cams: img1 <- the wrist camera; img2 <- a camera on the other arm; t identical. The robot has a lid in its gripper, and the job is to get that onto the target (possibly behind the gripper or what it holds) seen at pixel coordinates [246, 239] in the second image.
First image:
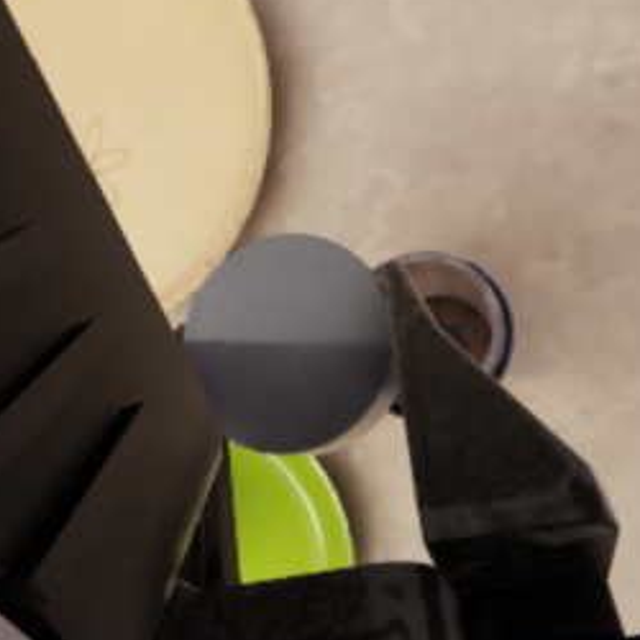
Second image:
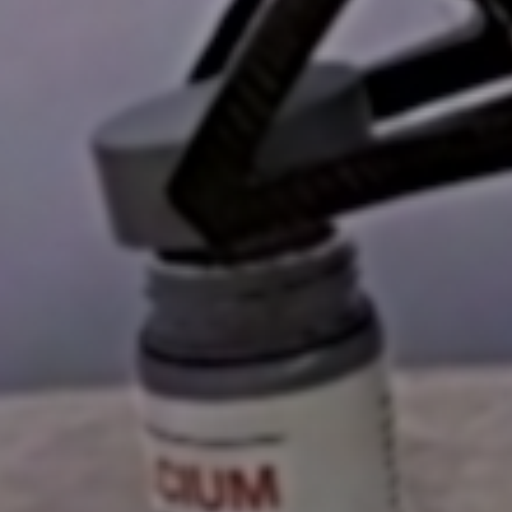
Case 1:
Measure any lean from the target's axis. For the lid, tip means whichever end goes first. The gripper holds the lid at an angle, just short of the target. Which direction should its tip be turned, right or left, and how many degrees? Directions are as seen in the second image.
Left, 7 degrees

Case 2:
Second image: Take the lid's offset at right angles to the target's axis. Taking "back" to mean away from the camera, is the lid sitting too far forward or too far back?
too far forward
